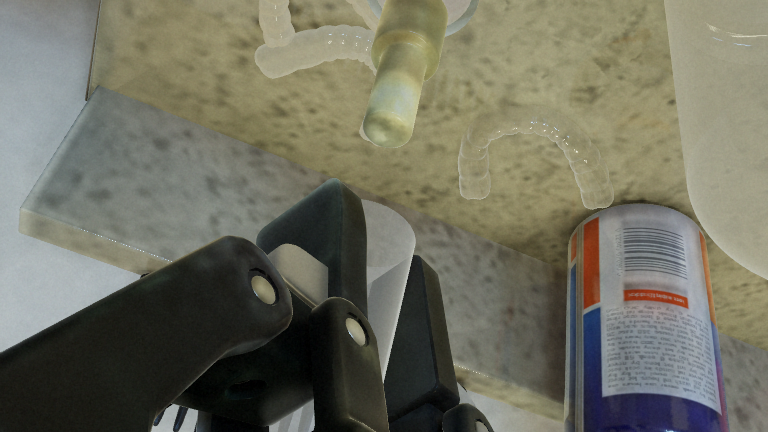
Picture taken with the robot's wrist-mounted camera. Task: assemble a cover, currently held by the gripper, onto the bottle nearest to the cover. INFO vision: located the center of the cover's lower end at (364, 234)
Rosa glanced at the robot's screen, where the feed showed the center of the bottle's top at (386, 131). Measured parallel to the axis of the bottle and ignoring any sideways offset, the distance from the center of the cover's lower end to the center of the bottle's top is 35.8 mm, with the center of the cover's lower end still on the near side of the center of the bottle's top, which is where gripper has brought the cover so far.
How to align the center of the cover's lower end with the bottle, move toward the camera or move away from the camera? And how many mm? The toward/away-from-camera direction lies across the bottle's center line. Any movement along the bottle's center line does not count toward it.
4.3 mm away
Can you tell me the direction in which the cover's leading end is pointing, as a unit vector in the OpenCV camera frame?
[0.18, -0.74, 0.65]
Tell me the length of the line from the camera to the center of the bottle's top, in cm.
19.3 cm
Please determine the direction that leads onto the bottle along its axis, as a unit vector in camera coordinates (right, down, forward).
[0.16, -0.74, 0.66]
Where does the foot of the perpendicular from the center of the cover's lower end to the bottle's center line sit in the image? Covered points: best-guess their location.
(359, 246)
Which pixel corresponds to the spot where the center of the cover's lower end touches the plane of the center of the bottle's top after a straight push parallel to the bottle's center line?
(391, 119)
